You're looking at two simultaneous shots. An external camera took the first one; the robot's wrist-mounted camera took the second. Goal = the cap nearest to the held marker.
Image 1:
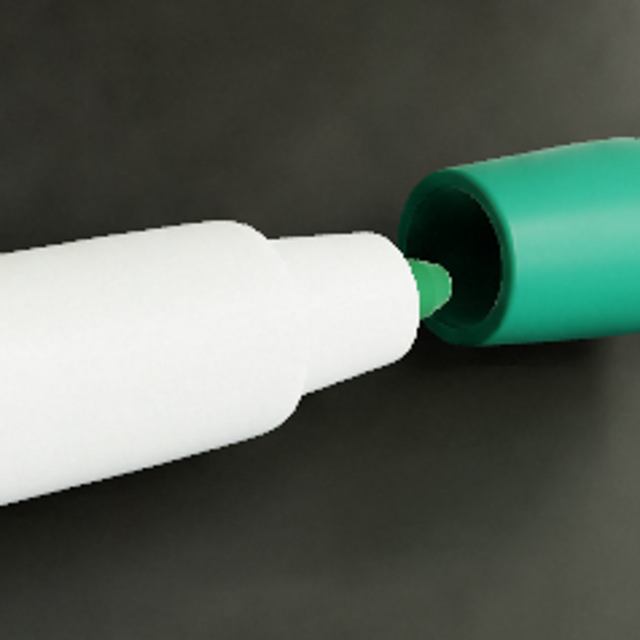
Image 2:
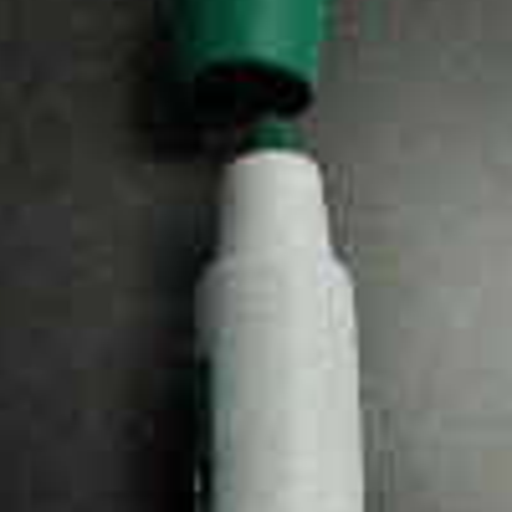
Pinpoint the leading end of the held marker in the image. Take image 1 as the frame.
(441, 283)
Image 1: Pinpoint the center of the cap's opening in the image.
(451, 258)
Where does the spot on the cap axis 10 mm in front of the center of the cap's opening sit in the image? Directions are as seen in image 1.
(357, 270)
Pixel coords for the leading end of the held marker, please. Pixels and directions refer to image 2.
(268, 120)
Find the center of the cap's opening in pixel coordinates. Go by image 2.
(243, 94)
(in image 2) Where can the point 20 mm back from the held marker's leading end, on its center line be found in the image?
(274, 273)
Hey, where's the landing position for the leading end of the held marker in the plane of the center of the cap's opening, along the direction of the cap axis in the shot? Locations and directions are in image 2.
(270, 96)
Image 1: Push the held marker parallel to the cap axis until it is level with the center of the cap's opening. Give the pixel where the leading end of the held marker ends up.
(471, 279)
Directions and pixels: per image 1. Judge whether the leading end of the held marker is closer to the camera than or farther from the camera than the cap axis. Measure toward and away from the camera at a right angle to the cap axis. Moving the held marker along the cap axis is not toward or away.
closer
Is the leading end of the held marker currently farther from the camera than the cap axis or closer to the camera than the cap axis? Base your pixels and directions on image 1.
closer
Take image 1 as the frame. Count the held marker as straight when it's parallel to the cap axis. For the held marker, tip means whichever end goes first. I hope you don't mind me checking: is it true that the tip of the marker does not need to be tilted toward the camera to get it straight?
No
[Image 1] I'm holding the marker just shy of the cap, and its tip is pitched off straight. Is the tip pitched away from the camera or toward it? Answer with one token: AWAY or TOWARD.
AWAY
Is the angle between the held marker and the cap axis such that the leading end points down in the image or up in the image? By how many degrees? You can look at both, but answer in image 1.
3° up
